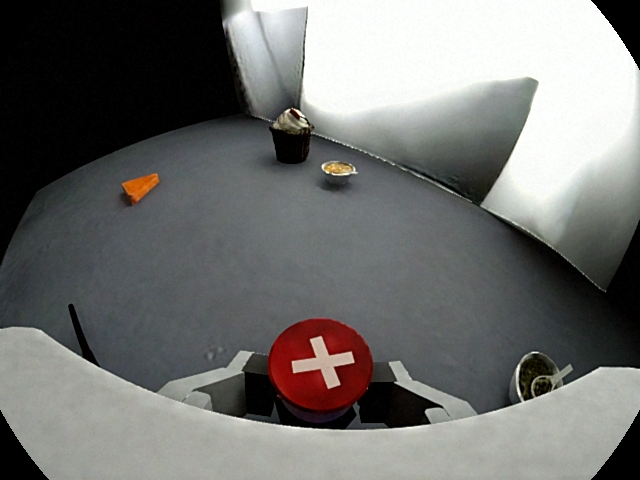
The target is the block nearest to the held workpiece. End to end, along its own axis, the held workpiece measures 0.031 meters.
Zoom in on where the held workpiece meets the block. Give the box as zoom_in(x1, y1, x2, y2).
zoom_in(220, 270, 430, 480)
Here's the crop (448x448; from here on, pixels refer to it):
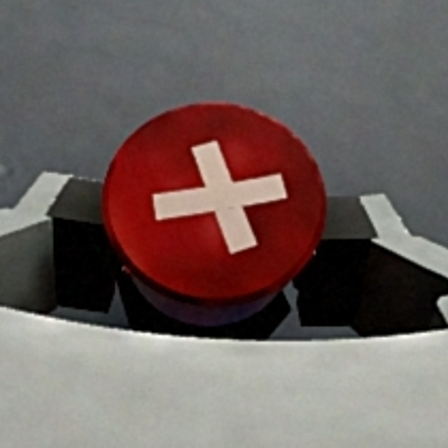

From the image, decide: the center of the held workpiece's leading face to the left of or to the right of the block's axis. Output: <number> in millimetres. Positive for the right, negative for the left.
1.1

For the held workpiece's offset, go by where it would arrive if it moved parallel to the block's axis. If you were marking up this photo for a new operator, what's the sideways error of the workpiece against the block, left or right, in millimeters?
Right, 1.1 mm

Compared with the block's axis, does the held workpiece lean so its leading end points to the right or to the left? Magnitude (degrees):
0°

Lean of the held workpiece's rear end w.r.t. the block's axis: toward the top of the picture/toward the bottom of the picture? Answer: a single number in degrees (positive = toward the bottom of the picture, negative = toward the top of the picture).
2

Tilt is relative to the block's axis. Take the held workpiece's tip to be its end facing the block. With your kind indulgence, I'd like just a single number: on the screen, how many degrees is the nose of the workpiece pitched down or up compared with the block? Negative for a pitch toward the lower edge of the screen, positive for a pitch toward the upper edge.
+2°

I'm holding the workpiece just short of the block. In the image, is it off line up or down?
up

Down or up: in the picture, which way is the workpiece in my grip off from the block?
up

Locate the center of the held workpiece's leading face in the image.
(209, 247)

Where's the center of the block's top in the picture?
(202, 295)

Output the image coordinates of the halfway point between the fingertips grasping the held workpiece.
(211, 221)

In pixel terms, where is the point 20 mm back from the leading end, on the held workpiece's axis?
(212, 218)

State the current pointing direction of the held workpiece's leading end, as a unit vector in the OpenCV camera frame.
[-0.03, 0.73, 0.68]

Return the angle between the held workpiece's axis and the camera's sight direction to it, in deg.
14

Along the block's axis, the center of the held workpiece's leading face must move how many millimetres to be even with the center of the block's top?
Unclear from nearly end-on: probably 1 to 12 mm. A side view would settle it.

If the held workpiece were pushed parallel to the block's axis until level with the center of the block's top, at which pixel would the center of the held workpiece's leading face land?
(208, 251)

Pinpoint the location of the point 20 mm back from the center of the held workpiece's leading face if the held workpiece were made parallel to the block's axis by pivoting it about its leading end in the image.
(212, 212)
